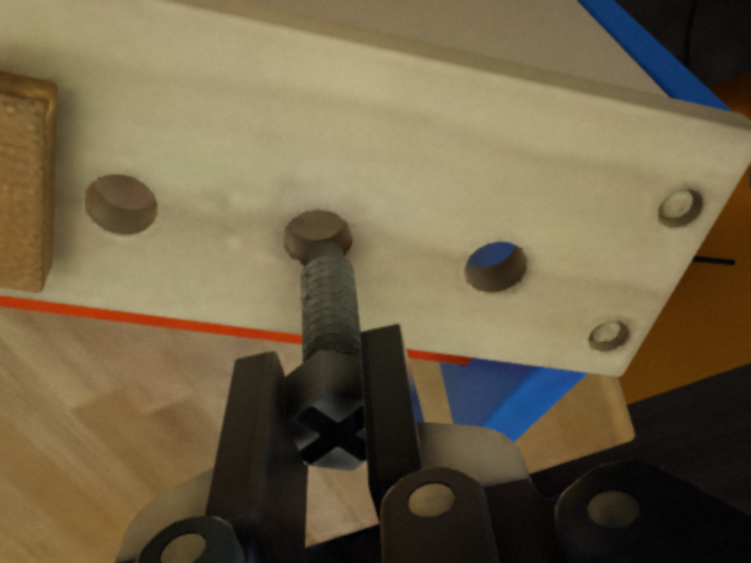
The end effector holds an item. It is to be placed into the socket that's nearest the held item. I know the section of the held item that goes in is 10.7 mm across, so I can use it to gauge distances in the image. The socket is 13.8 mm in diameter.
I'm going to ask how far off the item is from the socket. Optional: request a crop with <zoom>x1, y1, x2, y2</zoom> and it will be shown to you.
<zoom>220, 150, 470, 400</zoom>
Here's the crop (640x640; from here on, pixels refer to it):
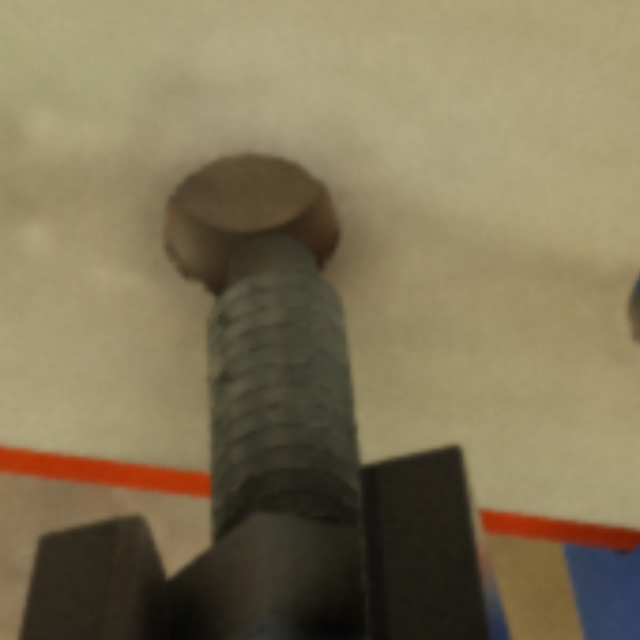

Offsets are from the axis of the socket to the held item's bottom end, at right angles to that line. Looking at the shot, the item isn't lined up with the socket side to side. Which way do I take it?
Left

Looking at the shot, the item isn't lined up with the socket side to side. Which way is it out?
Right

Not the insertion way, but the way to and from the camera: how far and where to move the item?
3.8 mm closer to the camera

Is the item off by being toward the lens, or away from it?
Away from the lens, 3.8 mm.

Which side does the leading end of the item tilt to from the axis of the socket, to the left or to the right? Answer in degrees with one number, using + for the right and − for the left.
+1
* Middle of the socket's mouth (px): (251, 229)
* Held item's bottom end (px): (272, 267)
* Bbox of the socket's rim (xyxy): [165, 157, 336, 298]
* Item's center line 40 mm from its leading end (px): (294, 603)
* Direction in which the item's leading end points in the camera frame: [-0.09, -0.59, 0.80]
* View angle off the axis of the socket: 34°

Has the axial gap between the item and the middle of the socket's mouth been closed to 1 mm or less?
Yes
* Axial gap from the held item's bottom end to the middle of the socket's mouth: 0.4 mm
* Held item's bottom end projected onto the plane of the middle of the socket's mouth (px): (272, 265)
